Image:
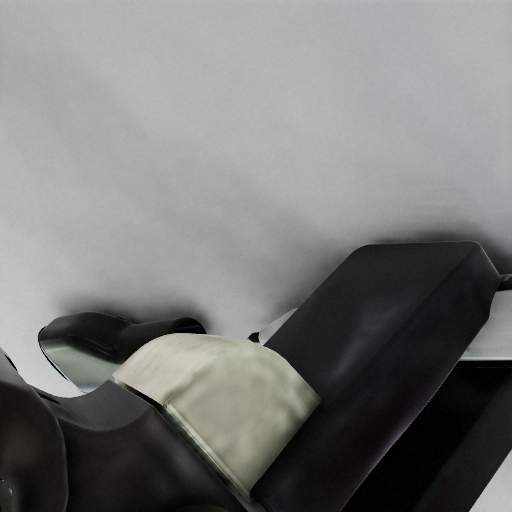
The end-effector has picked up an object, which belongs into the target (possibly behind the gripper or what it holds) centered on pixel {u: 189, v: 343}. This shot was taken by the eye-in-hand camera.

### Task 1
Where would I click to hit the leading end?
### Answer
(247, 338)
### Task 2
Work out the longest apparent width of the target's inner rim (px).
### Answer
45 px
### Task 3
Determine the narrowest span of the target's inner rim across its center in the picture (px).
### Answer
34 px
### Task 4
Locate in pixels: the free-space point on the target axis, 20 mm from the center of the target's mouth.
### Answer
(267, 335)
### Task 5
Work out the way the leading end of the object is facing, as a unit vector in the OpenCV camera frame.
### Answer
[-0.63, 0.15, 0.76]
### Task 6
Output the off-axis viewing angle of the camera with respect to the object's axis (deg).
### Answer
38°
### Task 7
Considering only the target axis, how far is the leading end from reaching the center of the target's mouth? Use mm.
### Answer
12.0 mm
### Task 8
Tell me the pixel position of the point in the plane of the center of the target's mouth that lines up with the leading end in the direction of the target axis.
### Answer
(203, 342)
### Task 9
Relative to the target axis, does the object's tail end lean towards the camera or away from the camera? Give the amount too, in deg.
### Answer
towards, 8°
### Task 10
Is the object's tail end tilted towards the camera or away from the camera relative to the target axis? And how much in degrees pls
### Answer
towards, 8°
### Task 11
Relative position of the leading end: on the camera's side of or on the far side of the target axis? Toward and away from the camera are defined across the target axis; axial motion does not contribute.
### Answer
far side
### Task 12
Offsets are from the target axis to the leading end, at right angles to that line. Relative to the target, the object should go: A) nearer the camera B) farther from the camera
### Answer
A
